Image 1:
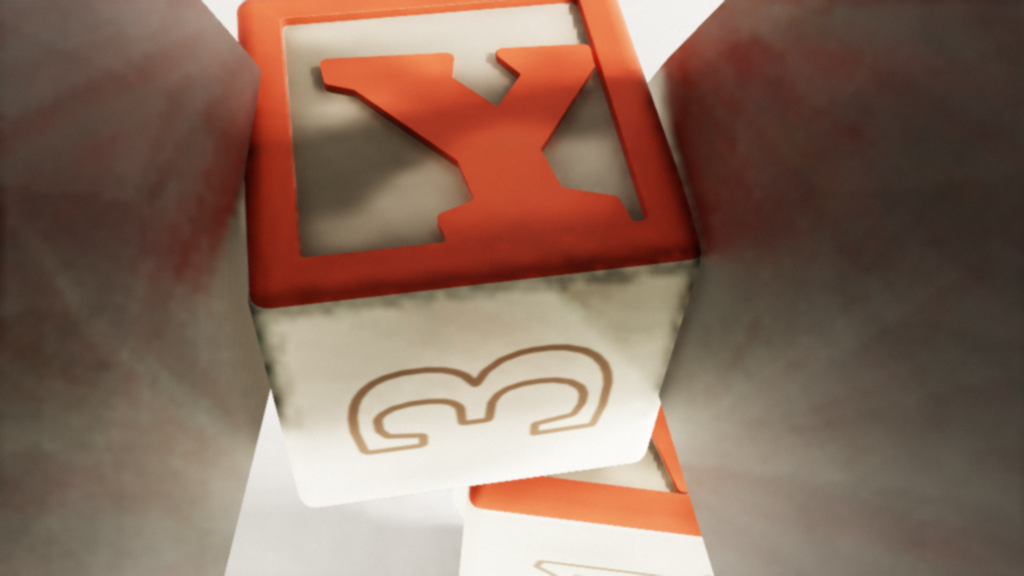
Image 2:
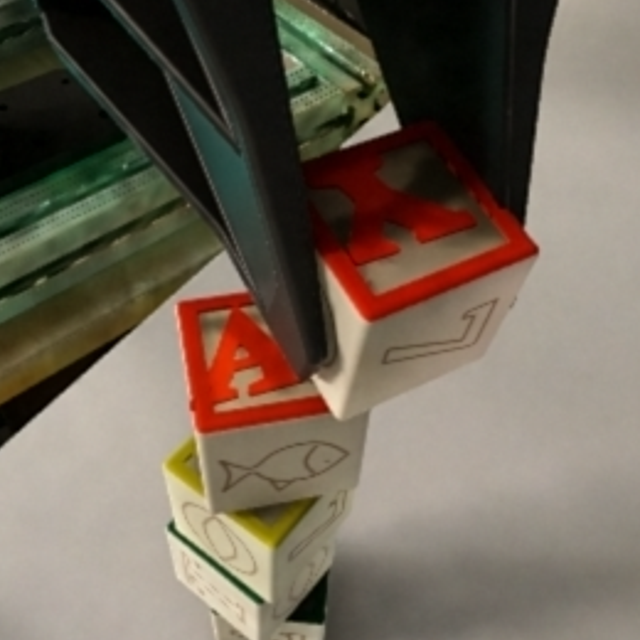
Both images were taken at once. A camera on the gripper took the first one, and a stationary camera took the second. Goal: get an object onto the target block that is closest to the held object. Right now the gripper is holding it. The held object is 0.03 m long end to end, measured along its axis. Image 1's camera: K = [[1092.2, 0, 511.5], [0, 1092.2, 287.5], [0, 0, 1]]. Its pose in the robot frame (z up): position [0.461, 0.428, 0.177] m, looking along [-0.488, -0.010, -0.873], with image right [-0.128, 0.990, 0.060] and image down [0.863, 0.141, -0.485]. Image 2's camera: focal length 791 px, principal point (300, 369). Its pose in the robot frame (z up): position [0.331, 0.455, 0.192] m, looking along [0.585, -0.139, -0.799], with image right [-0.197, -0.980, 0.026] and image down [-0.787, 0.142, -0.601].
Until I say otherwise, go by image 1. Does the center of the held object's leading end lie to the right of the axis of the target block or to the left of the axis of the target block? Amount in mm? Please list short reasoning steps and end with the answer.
Lower end at (453, 344), target block at (645, 375)
Gap along the axis ≈ 2.0 mm
Pushed straight on, it lands at (453, 354)
Its miss has a component of 192.5 px to the left
Scale that way ≈ 10.51 px/mm
Offset = 192.5 / 10.51 = 18.3 mm
Final answer: Left, 18.3 mm
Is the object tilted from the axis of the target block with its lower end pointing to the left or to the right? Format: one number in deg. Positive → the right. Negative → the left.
2
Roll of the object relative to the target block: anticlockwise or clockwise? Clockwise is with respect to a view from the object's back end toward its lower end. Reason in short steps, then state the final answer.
Across its lower end, its midline runs from (290, 364) to (609, 325)
Matched to the target block, that would run from (294, 325) to (613, 363)
So it's rolled about 16° anticlockwise
Final answer: Anticlockwise
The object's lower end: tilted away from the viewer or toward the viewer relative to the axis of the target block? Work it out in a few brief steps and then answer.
If it were straight, the object would be seen about 26° from end-on
It's seen about 33° from end-on
Its back end leans 33 - 26 = 7° away from the viewer, so its lower end points toward the viewer
Final answer: Toward
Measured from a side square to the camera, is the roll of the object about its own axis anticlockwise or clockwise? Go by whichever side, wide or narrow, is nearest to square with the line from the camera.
Anticlockwise
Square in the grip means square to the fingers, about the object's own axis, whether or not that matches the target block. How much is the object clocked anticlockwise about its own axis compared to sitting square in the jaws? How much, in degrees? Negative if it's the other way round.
7
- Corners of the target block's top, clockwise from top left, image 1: (506, 220), (802, 260), (806, 553), (464, 506)
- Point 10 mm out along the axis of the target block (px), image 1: (664, 327)
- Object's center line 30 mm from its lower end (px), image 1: (453, 115)
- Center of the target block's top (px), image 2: (268, 348)
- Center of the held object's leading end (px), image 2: (370, 324)
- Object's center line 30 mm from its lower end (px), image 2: (402, 209)
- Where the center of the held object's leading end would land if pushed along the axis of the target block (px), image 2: (369, 331)
